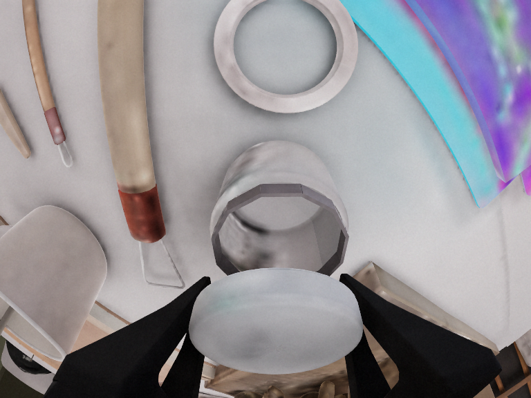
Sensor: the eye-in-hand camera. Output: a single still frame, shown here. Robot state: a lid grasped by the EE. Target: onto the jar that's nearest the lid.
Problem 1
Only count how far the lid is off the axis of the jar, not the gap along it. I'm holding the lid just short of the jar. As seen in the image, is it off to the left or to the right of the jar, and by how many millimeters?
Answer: To the left, 2 mm

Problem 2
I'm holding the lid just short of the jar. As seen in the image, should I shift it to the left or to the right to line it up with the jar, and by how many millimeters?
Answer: To the right, 2 mm

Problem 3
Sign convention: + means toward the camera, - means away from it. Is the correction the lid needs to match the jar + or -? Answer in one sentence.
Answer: The correction is +.

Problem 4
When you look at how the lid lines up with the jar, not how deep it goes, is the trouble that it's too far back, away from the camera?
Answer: Yes
